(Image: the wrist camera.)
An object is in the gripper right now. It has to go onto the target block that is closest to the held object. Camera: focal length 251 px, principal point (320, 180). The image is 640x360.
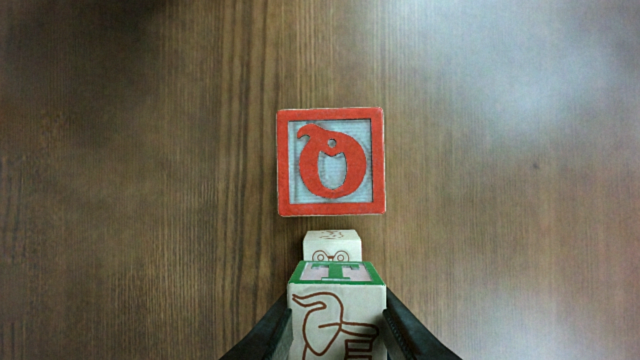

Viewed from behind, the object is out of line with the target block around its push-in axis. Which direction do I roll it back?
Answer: Counterclockwise

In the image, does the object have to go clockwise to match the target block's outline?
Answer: No.

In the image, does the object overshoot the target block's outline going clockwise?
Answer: Yes.

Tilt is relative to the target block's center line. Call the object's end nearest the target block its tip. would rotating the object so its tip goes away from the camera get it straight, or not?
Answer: no

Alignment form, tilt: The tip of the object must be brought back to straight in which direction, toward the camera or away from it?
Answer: The tip must be brought back 4° toward the camera.

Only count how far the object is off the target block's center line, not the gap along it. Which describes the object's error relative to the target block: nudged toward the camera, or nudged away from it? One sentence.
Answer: It's nudged away from the camera.

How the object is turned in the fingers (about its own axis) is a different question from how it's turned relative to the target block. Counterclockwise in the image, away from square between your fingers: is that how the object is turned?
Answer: No
